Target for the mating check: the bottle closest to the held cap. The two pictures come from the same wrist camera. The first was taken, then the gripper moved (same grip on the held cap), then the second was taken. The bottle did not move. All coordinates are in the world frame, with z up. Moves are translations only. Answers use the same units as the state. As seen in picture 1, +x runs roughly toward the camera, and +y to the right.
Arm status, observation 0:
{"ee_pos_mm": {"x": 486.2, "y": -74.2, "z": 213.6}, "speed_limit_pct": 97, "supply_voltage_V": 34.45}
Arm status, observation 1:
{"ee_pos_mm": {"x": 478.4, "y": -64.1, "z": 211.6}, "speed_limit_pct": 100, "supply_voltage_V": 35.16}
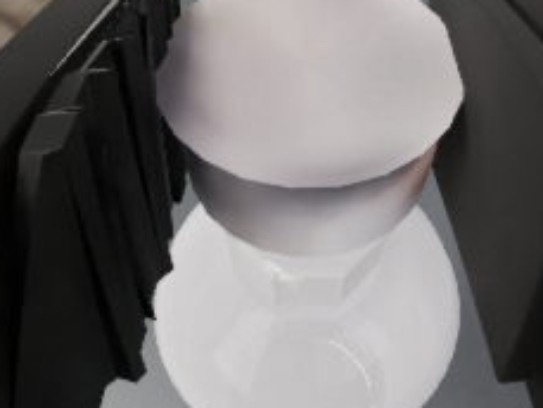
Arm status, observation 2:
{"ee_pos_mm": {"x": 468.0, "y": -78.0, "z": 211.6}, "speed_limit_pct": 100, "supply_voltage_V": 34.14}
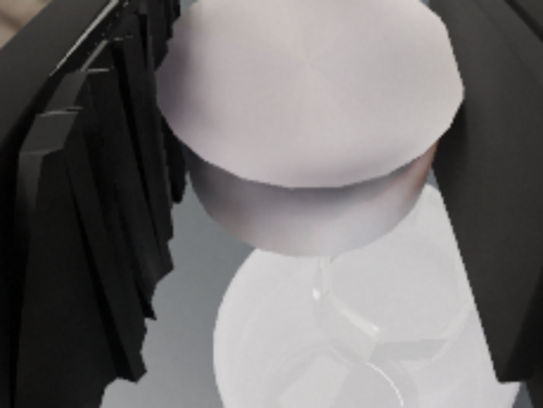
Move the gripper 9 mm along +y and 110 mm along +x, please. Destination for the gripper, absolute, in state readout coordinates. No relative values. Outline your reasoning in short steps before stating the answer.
Now at {"x": 468.0, "y": -78.0, "z": 211.6}
Move by {"x": 110.0, "y": 9.0, "z": 0.0}
x: 468.0 + 110.0 = 578.0
y: -78.0 + 9.0 = -69.0
z: 211.6 + 0.0 = 211.6
So: {"x": 578.0, "y": -69.0, "z": 211.6}
